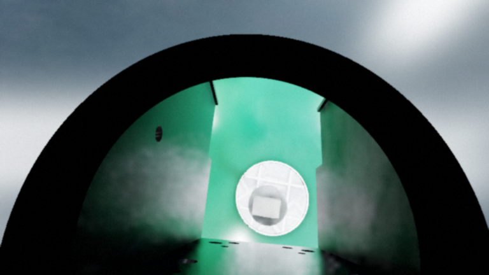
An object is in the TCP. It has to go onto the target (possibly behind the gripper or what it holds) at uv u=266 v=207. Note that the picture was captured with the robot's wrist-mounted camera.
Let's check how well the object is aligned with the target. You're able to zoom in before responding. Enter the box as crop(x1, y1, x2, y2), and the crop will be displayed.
crop(160, 65, 370, 275)
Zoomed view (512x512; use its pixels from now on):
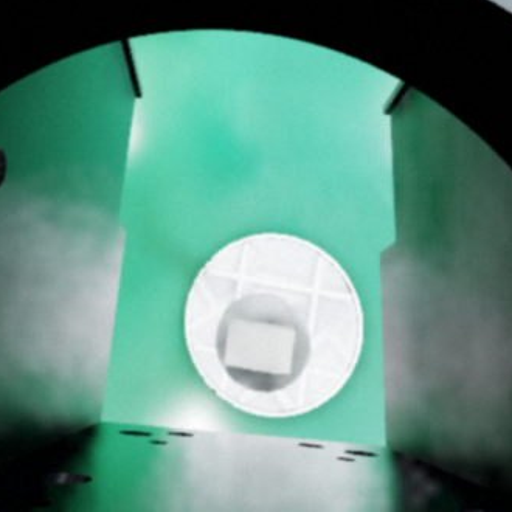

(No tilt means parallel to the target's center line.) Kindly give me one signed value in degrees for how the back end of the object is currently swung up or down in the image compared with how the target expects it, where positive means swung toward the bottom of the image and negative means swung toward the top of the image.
-8°
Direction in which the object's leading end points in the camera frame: [0.01, 0.35, 0.94]

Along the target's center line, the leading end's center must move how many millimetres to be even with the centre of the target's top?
Can't tell exactly when looking along the axis: probably 19 to 36 mm. A side view would settle it.
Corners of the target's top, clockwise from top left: (229, 317), (297, 330), (290, 378), (221, 364)
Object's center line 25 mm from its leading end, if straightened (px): (241, 349)
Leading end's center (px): (246, 337)
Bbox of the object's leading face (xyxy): [89, 232, 396, 458]
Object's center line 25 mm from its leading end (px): (256, 328)

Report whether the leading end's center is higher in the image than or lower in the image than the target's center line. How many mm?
Higher, 5 mm

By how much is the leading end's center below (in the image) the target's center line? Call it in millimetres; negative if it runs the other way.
-5

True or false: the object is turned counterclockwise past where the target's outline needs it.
True

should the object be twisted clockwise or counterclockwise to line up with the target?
clockwise

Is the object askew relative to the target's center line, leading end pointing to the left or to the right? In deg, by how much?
Left, 6°

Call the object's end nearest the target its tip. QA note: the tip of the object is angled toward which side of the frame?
Left
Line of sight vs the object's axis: 5°
